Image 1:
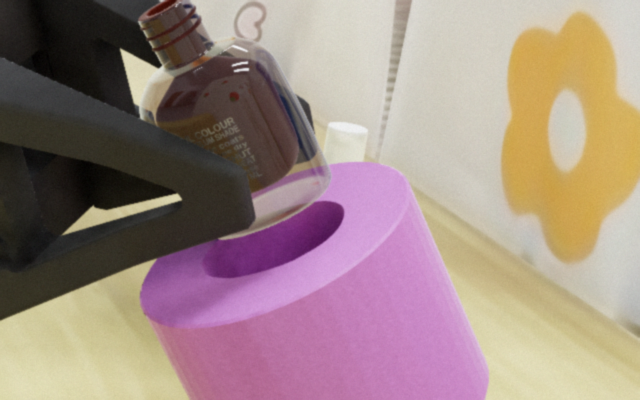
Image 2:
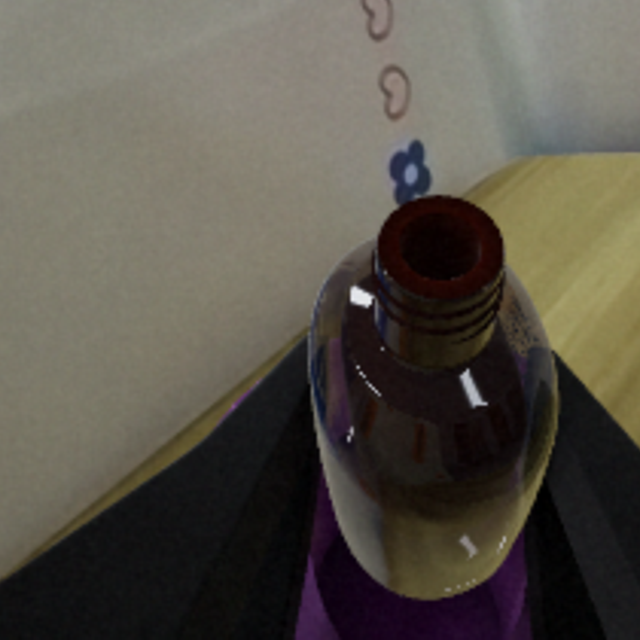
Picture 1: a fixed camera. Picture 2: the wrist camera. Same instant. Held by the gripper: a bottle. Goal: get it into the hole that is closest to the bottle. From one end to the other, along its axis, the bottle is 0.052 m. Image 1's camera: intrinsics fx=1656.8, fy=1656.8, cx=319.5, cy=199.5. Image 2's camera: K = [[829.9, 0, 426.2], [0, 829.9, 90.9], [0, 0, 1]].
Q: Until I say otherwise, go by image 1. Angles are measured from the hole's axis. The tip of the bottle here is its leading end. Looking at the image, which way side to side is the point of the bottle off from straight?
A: Right
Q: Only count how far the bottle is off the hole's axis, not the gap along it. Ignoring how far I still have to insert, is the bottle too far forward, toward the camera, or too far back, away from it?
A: It's too far forward.
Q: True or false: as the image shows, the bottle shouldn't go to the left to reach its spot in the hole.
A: False
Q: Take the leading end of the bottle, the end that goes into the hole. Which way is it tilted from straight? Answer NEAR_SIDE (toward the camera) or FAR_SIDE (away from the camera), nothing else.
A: NEAR_SIDE
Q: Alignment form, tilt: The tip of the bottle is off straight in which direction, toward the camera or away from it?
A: The tip is off straight by 4° toward the camera.
